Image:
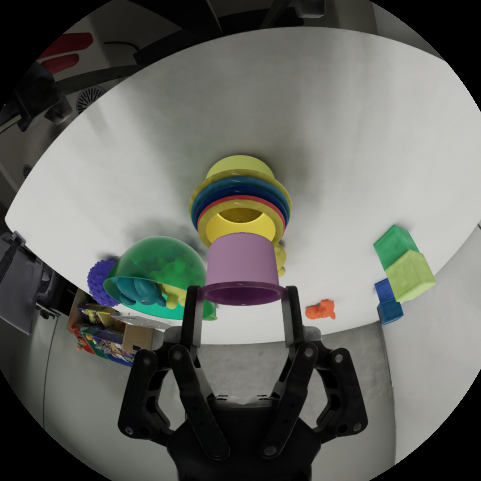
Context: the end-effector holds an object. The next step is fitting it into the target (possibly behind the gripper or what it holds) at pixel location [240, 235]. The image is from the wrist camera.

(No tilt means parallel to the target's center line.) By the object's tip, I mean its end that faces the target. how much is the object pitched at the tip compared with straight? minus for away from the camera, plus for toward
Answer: +8°

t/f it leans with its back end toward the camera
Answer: false

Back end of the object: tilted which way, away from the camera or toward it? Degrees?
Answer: Away from the camera, 8°

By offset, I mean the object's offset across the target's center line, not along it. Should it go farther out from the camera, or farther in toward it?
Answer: Farther in toward the camera, 4.3 mm.

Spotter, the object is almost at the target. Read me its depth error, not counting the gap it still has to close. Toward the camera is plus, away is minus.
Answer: -4.3 mm

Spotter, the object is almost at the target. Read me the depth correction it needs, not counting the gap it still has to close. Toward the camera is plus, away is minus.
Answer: +4.3 mm
